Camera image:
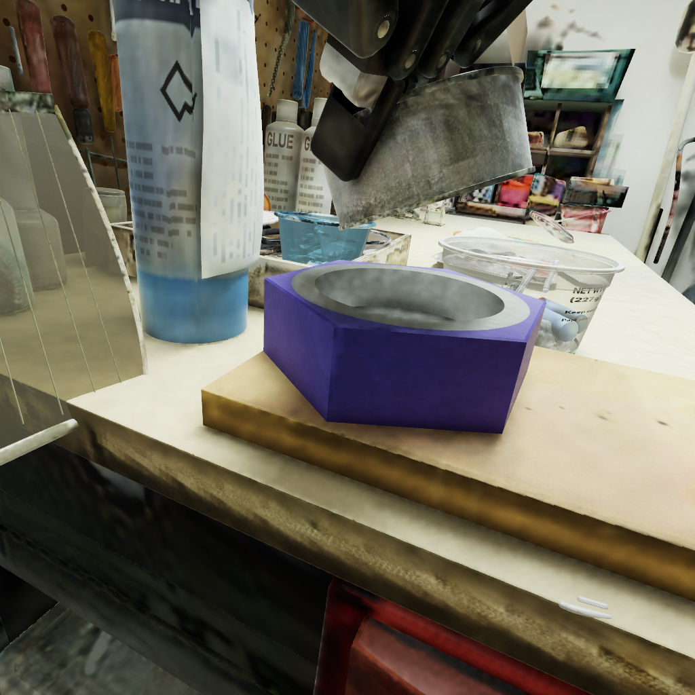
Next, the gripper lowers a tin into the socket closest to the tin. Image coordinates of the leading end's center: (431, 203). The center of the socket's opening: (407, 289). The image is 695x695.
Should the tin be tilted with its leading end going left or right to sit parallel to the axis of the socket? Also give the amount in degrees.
left, 22°
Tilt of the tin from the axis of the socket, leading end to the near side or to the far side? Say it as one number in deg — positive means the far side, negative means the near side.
-3
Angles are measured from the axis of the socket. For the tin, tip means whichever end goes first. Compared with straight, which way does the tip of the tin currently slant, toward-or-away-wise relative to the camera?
Toward the camera
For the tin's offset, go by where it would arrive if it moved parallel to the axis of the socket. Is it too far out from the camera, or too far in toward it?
Too far out from the camera, 5.0 mm.
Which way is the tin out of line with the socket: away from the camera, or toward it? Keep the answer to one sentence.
It is out of line away from the camera.
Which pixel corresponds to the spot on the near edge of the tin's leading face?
(430, 204)
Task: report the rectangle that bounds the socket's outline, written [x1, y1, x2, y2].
[315, 268, 504, 320]
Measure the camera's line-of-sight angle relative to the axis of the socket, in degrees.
76°
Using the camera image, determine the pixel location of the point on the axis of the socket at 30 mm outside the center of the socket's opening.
(417, 221)
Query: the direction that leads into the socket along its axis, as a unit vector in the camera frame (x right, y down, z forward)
[-0.09, 0.92, 0.38]
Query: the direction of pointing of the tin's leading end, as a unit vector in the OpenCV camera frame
[0.28, 0.92, 0.27]
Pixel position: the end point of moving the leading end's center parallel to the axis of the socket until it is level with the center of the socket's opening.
(418, 288)
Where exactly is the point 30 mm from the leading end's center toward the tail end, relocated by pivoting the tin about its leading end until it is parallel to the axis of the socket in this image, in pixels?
(443, 126)
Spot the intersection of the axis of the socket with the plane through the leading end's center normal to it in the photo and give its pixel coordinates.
(420, 202)
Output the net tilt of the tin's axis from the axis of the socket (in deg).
22°
